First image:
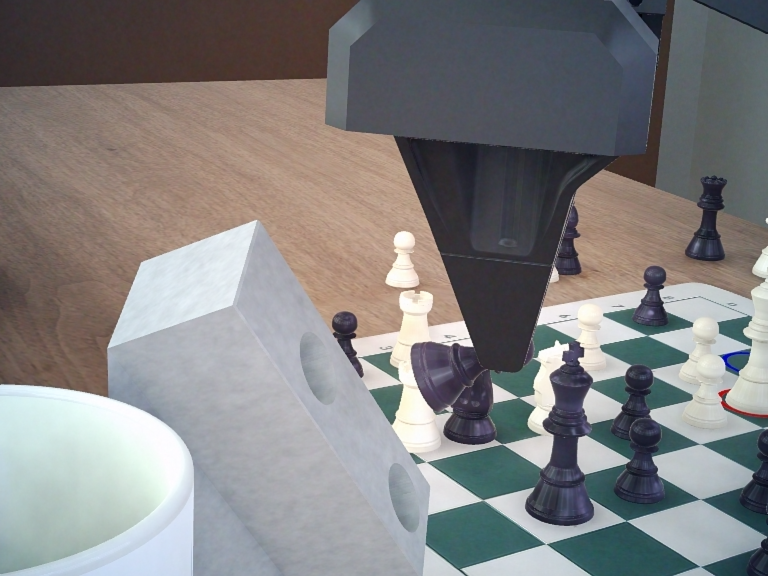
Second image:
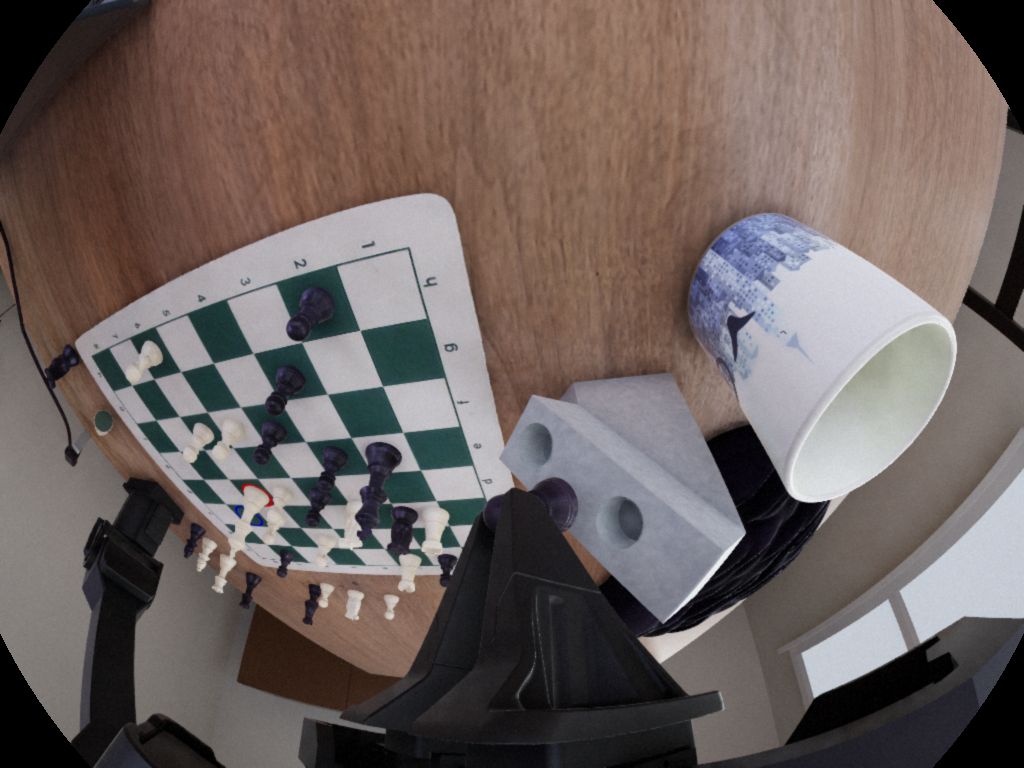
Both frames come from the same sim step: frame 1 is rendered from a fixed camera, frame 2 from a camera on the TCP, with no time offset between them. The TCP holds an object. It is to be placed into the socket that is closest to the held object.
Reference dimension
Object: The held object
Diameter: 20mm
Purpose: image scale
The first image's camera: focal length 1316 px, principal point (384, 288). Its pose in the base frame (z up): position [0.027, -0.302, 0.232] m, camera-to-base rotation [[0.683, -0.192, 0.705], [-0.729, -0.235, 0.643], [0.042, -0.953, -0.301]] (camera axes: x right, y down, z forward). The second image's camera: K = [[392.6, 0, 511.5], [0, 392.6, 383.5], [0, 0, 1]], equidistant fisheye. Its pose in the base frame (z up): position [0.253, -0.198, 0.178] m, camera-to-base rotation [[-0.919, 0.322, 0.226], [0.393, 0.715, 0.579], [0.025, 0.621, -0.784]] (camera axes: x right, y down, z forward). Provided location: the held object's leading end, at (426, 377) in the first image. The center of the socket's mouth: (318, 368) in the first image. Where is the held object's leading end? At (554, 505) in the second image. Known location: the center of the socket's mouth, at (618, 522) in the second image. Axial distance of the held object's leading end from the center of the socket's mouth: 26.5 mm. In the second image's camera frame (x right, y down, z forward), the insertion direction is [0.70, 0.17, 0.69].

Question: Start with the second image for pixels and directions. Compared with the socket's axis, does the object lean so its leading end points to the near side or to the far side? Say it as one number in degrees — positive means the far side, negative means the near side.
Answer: 0
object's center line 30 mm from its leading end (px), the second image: (492, 515)
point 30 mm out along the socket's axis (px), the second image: (574, 533)
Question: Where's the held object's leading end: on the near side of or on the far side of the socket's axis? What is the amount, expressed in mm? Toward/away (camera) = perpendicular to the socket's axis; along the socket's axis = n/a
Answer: far side, 9 mm
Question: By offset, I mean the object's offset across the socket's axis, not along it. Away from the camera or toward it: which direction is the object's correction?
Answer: Toward the camera.
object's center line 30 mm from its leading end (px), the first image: (527, 341)
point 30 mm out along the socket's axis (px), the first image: (417, 336)
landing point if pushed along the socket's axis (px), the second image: (595, 500)
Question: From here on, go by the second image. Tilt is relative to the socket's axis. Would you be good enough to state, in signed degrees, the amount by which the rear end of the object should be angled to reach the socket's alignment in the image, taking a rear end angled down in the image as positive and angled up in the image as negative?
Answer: -3°
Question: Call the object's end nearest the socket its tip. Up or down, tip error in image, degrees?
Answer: Up 3°
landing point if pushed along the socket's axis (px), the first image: (341, 403)
